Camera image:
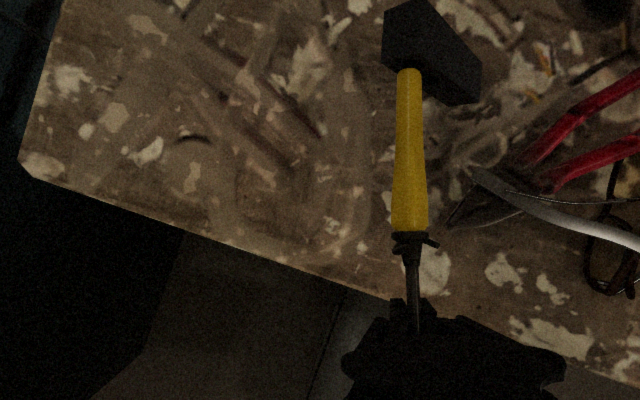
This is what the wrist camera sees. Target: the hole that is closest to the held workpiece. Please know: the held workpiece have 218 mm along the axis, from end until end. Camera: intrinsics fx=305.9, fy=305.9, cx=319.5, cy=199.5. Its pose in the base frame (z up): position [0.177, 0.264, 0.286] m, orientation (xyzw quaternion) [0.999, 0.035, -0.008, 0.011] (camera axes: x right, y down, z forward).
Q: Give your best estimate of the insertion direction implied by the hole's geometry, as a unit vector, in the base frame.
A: [0.00, 1.00, 0.00]
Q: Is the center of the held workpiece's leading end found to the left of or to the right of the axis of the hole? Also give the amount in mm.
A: 0.0 mm
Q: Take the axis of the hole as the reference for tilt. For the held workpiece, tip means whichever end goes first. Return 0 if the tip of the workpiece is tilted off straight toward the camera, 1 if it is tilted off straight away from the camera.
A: 1
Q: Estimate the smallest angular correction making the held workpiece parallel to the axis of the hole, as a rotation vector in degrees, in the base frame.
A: [4, 0, -4]
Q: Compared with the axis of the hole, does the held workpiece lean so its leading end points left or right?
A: left
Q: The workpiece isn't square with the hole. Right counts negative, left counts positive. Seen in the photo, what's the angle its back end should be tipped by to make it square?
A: 5°
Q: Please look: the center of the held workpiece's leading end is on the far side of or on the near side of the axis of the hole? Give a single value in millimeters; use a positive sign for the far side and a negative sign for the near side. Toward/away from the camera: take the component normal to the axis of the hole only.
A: 0.1
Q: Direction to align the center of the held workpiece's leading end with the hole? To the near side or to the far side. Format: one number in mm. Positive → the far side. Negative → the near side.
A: -0.1
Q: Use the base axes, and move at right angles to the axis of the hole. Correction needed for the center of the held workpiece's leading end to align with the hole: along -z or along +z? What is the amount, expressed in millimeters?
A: +z, 0.1 mm
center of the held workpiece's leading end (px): (409, 72)
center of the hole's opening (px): (409, 65)
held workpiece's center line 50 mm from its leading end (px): (409, 154)
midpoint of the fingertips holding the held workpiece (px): (406, 309)
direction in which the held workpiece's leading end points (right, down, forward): [0.00, -1.00, 0.05]
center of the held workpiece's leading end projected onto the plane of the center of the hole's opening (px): (409, 65)
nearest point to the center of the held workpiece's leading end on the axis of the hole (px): (409, 72)
